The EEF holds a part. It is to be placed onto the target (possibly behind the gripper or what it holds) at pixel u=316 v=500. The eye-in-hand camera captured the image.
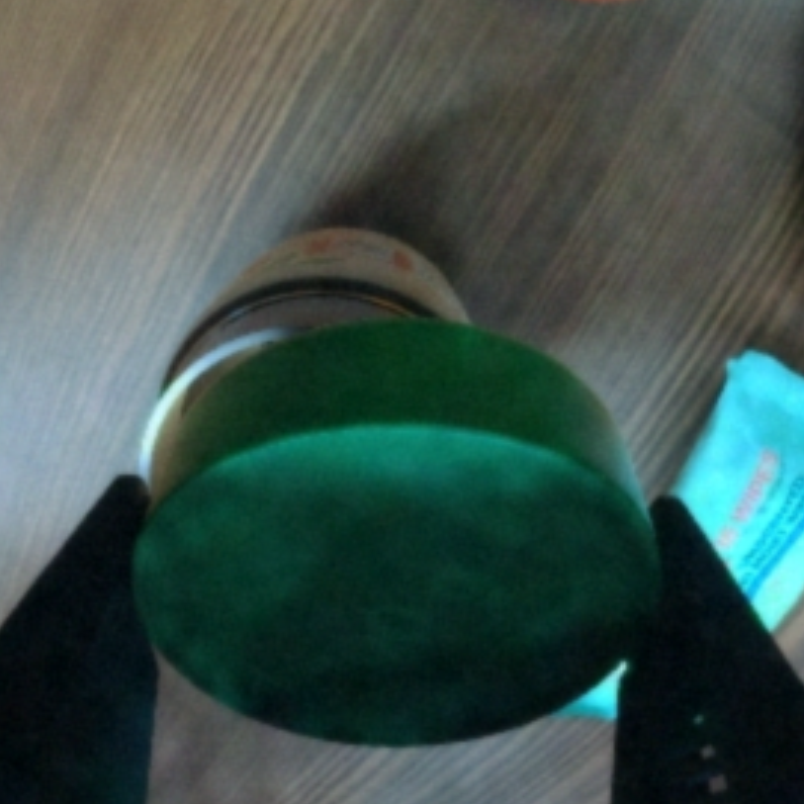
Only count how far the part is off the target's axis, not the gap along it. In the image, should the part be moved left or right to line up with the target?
Left
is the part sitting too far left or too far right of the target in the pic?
too far right
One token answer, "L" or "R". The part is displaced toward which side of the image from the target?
R
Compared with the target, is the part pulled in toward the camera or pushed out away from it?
Pulled in
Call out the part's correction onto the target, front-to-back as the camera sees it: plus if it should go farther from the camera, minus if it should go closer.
+4 mm
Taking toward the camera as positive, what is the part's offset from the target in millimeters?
4 mm
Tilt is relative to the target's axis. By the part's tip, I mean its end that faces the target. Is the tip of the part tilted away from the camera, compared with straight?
No
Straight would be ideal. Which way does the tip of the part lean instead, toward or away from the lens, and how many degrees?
Toward the lens, 14°
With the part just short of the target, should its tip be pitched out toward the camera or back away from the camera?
Back away from the camera
